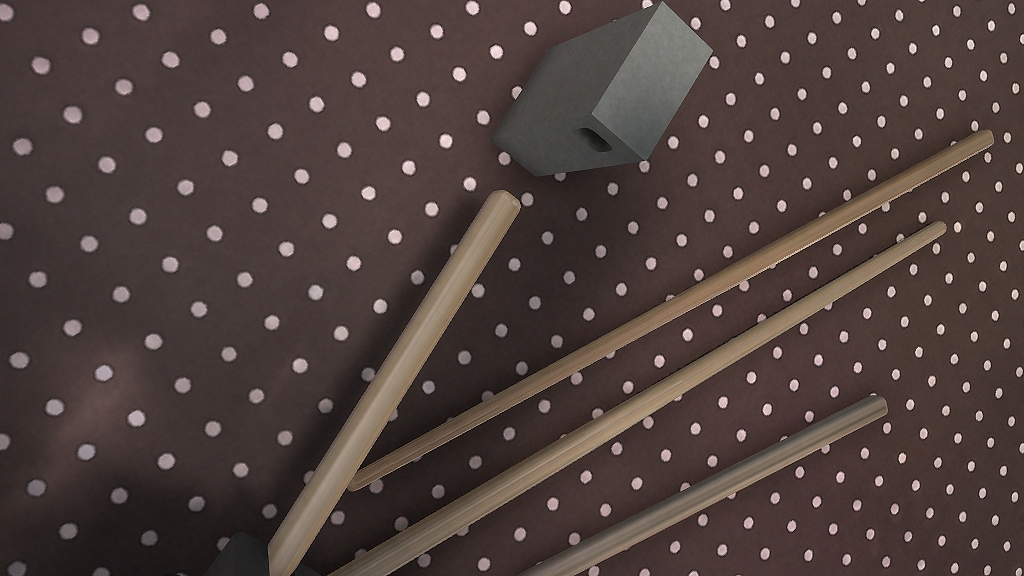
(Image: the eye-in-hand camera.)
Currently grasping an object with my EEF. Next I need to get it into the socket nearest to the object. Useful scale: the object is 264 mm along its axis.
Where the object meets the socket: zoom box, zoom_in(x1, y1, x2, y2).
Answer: zoom_in(400, 20, 750, 370)
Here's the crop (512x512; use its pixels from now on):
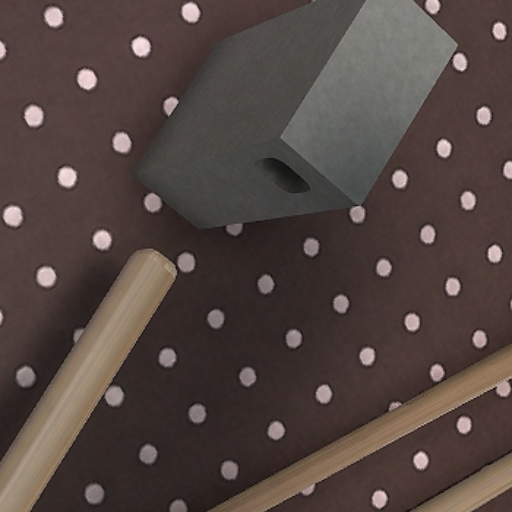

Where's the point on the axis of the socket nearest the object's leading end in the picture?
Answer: (208, 293)

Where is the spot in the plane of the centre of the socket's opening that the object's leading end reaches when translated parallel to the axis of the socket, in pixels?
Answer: (235, 138)

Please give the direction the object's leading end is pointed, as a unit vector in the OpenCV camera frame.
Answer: [0.51, -0.84, 0.20]

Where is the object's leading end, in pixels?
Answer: (159, 256)

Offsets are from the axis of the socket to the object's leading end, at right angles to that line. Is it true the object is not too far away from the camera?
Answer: Yes

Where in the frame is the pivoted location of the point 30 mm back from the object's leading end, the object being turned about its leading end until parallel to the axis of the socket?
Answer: (50, 428)

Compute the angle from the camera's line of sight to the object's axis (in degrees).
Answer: 74°

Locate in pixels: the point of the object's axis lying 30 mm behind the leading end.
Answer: (51, 429)

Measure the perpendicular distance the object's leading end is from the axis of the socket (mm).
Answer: 9.3 mm
